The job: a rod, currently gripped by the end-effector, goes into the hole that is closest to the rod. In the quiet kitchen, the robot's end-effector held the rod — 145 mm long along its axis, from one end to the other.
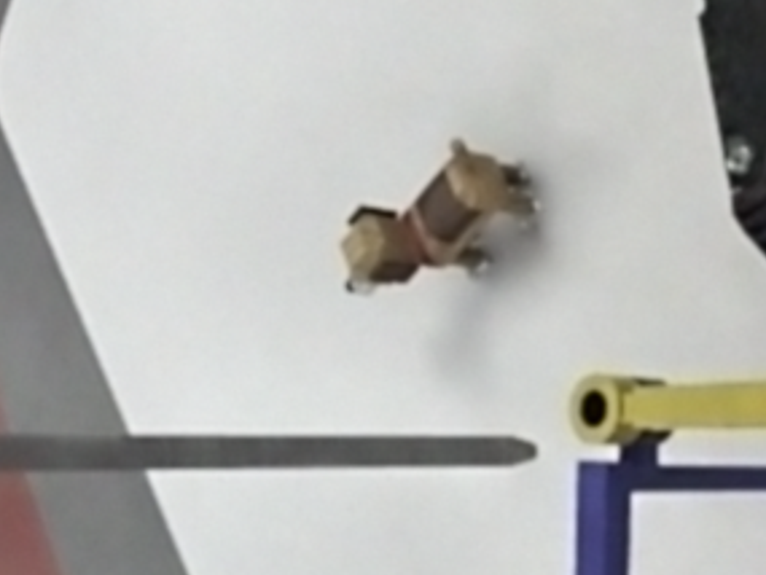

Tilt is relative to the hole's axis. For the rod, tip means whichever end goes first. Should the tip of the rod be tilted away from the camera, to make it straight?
Yes
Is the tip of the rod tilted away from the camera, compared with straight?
No
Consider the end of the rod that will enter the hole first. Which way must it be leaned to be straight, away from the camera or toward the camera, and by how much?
Away from the camera, 11.3°
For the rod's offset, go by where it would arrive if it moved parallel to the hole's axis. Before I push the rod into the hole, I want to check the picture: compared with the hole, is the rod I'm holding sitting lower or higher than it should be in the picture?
lower
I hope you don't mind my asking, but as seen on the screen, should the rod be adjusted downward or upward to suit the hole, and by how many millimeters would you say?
Upward, 8.5 mm
